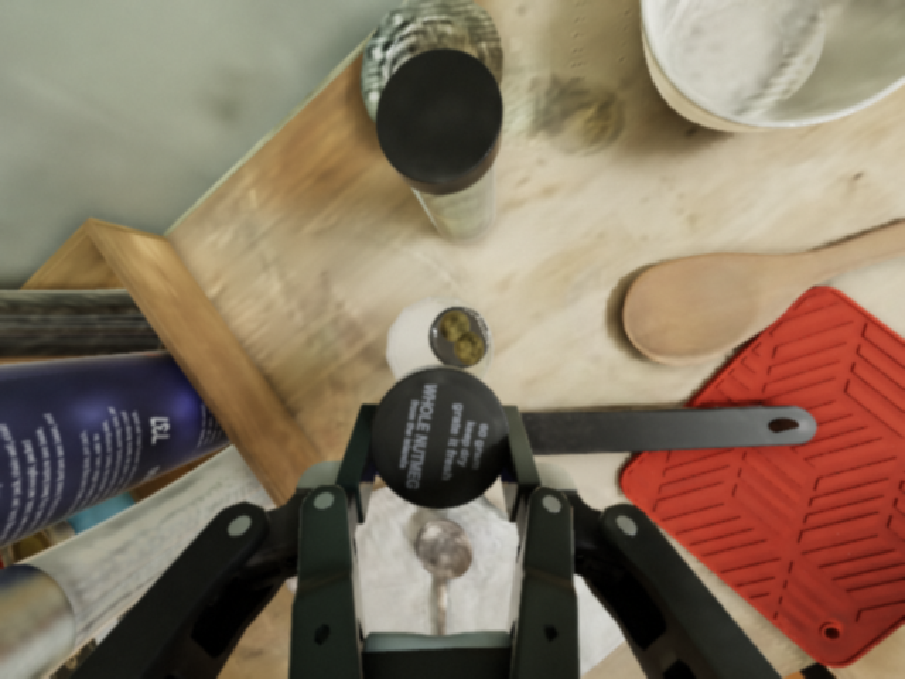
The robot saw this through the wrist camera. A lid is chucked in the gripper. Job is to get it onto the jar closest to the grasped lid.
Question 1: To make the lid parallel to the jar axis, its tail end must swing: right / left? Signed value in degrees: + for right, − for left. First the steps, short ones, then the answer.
Leading end at (439, 428)
10 mm back along its center line: (440, 436)
If it were straight, that would be at (434, 437)
The difference has a component of 5.6 px right
At about 2.72 px/mm, that's 5.6 / 2.72 = 2.1 mm
Its tail end leans asin(2.1 / 10) = 12° that way, so its leading end points left
=> -12
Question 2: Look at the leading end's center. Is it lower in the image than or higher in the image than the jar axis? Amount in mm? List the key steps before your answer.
Leading end at (439, 428), jar at (437, 350)
Gap along the axis ≈ 8.6 mm
Pushed straight on, it lands at (443, 421)
Its miss has a component of 70.9 px down in the image
Scale that way ≈ 2.37 px/mm
Offset = 70.9 / 2.37 = 29.9 mm
=> Lower, 29.9 mm
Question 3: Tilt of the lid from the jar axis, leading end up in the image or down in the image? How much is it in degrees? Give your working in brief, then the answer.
Leading end at (439, 428)
10 mm back along its center line: (440, 436)
If it were straight, that would be at (434, 437)
The difference has a component of 0.9 px up in the image
At about 2.71 px/mm, that's 0.9 / 2.71 = 0.3 mm
Its tail end leans asin(0.3 / 10) = 2° that way, so its leading end points down in the image
=> Down, 2°
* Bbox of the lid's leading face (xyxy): [374, 363, 502, 491]
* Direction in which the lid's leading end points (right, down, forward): [-0.07, -0.02, 1.00]
